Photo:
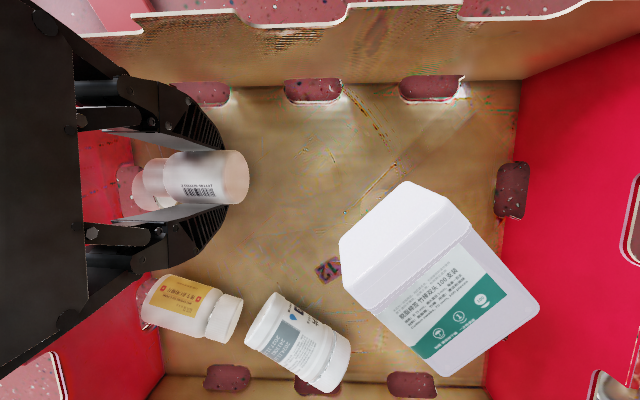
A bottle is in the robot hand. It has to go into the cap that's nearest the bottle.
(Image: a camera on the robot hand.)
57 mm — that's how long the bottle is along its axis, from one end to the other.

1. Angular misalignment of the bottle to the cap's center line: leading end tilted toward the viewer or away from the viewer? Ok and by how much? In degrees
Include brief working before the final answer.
If it were straight, the bottle would be seen about 54° from end-on
It's seen about 46° from end-on
Its tail end leans 54 - 46 = 8° toward the viewer, so its leading end points away from the viewer
Answer: away, 8 degrees
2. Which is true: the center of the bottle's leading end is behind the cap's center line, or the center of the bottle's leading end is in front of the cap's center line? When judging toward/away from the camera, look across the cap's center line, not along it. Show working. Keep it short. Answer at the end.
Leading end at (159, 177), cap at (167, 189)
Gap along the axis ≈ 3.1 mm
Pushed straight in, it lands at (155, 178)
Its miss has a component of 12.0 px toward the viewer
Scale that way ≈ 0.98 px/mm
Offset = 12.0 / 0.98 = 12.2 mm
Answer: in front
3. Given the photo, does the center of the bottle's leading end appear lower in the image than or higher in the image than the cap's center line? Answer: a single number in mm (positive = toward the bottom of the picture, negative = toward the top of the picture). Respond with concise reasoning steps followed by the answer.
Leading end at (159, 177), cap at (167, 189)
Gap along the axis ≈ 3.1 mm
Pushed straight in, it lands at (155, 178)
Its miss has a component of 12.0 px toward the top of the picture
Scale that way ≈ 1.44 px/mm
Offset = 12.0 / 1.44 = 8.3 mm
Answer: -8.3
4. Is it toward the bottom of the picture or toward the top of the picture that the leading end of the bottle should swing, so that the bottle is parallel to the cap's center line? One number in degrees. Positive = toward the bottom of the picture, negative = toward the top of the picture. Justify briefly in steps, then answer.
Leading end at (159, 177)
50 mm back along its center line: (227, 177)
If it were straight, that would be at (232, 177)
The difference has a component of 0.5 px toward the bottom of the picture
At about 1.56 px/mm, that's 0.5 / 1.56 = 0.3 mm
Its tail end leans asin(0.3 / 50) = 0° that way
Answer: 0
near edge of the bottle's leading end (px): (142, 177)
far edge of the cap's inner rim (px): (179, 189)
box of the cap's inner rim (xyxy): [155, 171, 179, 208]
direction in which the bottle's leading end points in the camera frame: [-0.98, -0.01, 0.20]
